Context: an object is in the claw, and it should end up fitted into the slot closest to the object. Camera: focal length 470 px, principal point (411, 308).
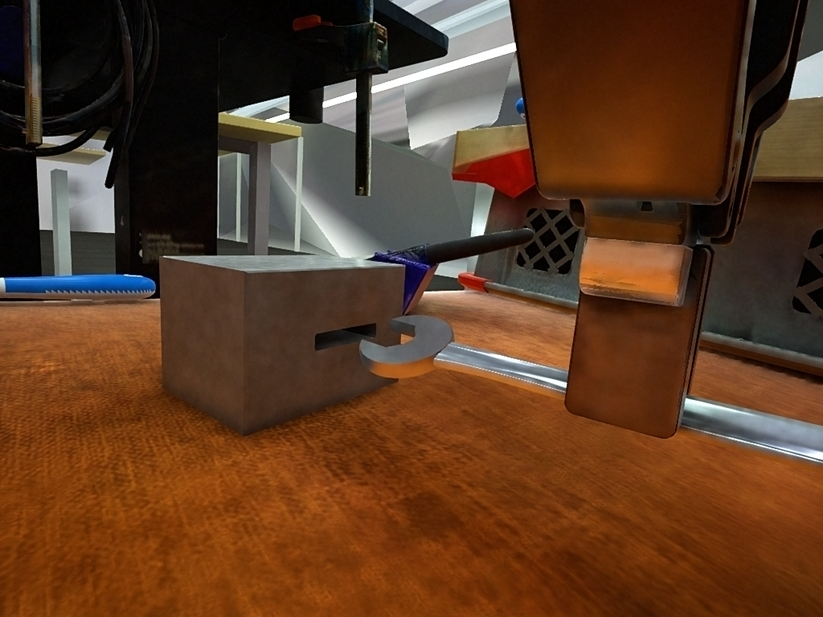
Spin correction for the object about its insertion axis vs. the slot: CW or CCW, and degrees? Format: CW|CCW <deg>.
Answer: CW 21.2

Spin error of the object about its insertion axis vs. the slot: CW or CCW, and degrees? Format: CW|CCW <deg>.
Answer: CCW 21.2

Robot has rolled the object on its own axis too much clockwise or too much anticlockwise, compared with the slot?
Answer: anticlockwise

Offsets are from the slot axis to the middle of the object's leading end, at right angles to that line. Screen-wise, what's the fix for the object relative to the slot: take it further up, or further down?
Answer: Take it further down on the screen.

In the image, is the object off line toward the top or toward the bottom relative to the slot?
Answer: Toward the top

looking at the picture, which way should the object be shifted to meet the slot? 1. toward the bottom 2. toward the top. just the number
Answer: 1

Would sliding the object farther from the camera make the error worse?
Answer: No

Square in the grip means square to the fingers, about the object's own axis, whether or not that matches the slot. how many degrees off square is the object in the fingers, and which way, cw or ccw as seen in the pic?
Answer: 22.0° ccw
